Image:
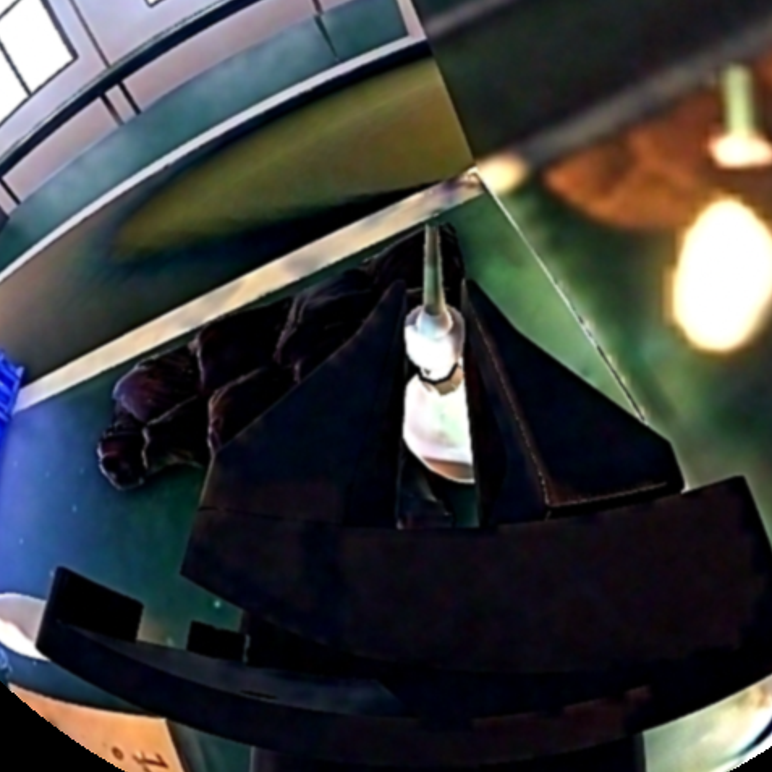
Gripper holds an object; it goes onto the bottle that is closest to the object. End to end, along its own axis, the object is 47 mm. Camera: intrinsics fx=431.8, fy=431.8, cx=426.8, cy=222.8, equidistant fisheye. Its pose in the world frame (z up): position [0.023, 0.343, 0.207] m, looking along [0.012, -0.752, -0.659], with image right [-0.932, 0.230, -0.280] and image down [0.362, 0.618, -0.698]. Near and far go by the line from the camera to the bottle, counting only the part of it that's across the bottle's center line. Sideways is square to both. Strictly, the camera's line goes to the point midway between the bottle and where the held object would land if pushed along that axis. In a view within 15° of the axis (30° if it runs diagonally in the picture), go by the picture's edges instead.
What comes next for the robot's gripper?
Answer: Swing the object's tail end 13° left and 6° to the far side, pivoting on its leading end. Move the object 2.3 mm left and 4.3 mm to the near side. Then push it straight on.
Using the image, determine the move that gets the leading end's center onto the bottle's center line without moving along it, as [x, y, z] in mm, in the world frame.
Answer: [1.4, 4.7, 0.0]
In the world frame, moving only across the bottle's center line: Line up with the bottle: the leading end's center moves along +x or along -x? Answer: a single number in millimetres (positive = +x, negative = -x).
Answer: 1.4
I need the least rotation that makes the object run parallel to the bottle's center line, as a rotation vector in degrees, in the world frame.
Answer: [4, 14, 0]
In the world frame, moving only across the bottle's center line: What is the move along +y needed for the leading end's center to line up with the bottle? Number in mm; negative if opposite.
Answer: 4.7
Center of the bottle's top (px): (436, 365)
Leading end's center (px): (435, 345)
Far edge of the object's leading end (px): (423, 323)
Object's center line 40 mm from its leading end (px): (432, 246)
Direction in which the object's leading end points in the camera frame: [0.03, 0.72, 0.69]
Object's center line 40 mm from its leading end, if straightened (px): (383, 250)
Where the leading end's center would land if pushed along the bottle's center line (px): (437, 349)
